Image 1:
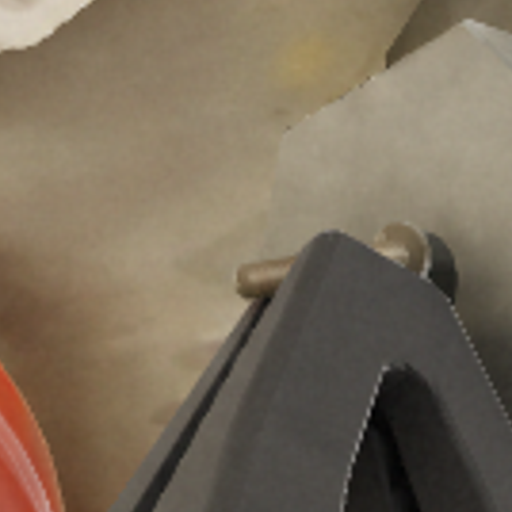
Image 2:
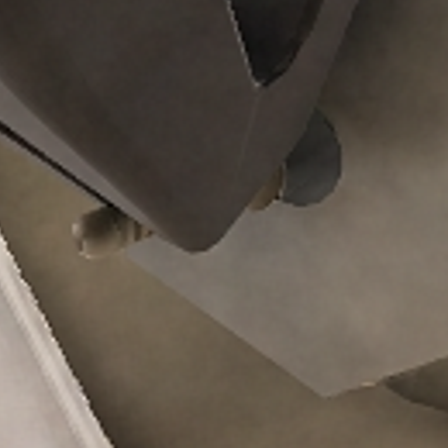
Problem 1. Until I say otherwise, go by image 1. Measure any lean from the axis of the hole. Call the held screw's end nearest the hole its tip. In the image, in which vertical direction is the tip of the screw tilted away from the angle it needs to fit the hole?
Up
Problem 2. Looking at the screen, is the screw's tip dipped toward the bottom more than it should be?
No
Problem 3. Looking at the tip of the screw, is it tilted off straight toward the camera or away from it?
Away
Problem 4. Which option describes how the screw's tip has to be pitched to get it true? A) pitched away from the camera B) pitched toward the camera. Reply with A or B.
B
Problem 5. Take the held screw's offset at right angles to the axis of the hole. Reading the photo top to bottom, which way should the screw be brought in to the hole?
Toward the bottom
